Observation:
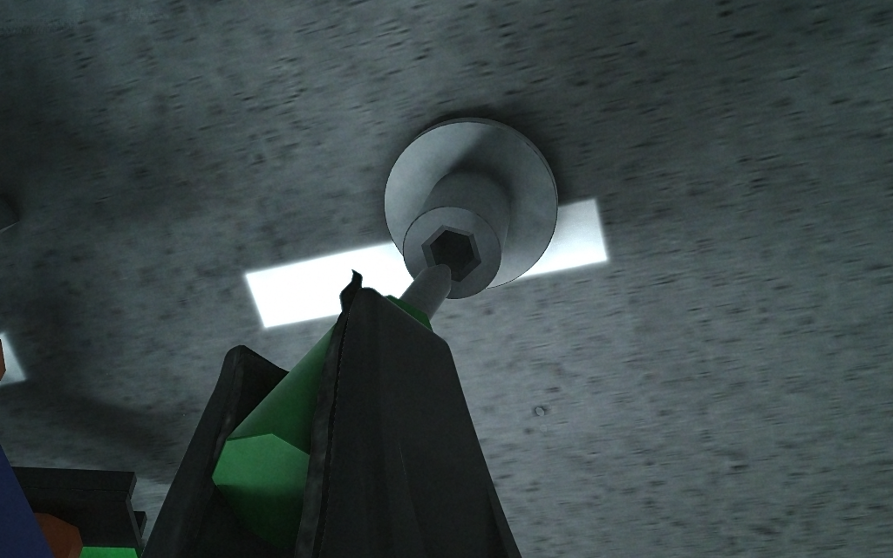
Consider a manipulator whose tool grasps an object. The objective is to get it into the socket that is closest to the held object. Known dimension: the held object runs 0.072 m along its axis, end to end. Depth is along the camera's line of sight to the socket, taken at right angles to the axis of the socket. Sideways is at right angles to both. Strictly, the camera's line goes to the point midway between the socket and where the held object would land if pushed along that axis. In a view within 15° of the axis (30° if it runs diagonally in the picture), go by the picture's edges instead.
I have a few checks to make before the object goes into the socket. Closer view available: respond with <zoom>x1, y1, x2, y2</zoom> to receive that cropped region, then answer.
<zoom>380, 190, 540, 350</zoom>
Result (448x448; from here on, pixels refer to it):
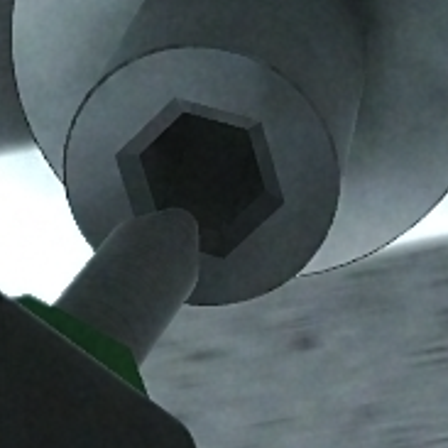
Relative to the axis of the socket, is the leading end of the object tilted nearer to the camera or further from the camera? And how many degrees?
nearer, 3 degrees
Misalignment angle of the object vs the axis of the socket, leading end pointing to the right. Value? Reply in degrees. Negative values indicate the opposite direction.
7
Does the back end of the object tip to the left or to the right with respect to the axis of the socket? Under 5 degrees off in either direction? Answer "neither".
left
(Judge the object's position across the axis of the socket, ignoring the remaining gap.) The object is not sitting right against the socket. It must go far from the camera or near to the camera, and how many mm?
Far from the camera, by 1 mm.
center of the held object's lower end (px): x=178, y=226
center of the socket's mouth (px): x=200, y=179
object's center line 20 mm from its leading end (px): x=92, y=339
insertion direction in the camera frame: [0.14, -0.37, 0.92]
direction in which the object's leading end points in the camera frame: [0.27, -0.37, 0.89]
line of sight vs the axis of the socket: 22 degrees
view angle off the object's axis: 27 degrees
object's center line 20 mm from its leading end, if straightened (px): x=132, y=340
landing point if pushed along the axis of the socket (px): x=201, y=168
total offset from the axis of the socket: 1 mm
